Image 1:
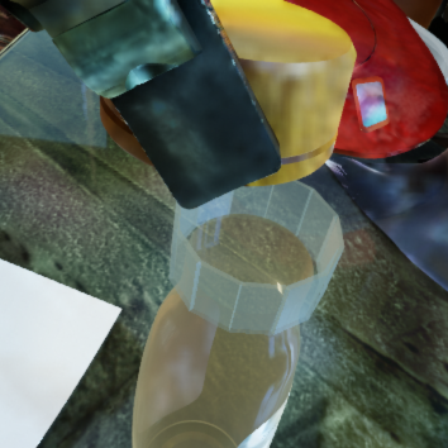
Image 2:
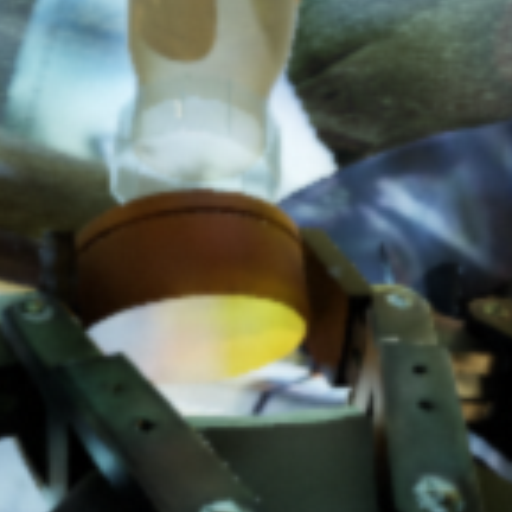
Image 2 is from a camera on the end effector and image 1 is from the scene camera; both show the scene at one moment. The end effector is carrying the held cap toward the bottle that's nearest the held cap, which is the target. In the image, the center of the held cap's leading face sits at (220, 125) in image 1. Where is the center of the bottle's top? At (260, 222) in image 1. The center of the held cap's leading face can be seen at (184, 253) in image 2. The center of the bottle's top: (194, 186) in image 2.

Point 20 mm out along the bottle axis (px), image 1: (276, 164)
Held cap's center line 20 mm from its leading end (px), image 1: (231, 34)
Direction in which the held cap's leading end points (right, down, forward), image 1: [-0.17, 0.77, 0.62]
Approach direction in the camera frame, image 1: [-0.21, 0.64, 0.74]
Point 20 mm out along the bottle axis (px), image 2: (188, 249)
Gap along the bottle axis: 30.5 mm
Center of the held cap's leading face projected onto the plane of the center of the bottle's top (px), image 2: (193, 150)
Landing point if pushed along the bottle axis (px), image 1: (204, 221)
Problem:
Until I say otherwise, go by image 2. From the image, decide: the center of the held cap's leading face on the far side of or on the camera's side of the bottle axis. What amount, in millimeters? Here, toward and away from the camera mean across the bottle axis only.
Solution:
Camera's side, 15.6 mm
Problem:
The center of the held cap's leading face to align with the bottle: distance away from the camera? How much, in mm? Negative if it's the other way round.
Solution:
15.6
